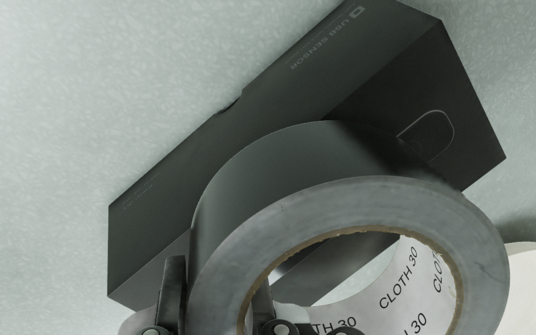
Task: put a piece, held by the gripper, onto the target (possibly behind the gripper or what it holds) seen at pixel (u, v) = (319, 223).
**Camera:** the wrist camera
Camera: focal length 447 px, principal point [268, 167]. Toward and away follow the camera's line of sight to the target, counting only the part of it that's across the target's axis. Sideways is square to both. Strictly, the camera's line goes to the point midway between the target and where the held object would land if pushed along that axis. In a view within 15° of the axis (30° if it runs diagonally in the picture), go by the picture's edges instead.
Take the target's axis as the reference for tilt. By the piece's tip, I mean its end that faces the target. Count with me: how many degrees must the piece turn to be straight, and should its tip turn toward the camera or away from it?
10 degrees, toward the camera.

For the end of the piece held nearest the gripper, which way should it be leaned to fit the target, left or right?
right

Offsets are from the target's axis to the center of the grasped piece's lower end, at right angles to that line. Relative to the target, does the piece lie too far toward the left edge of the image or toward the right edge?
It lies too far toward the left edge.

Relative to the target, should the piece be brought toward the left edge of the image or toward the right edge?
It should be brought toward the right edge.

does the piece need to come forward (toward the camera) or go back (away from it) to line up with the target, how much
back, 16.3 mm

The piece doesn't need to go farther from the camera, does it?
Yes, it does.

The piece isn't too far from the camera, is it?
No, it isn't.
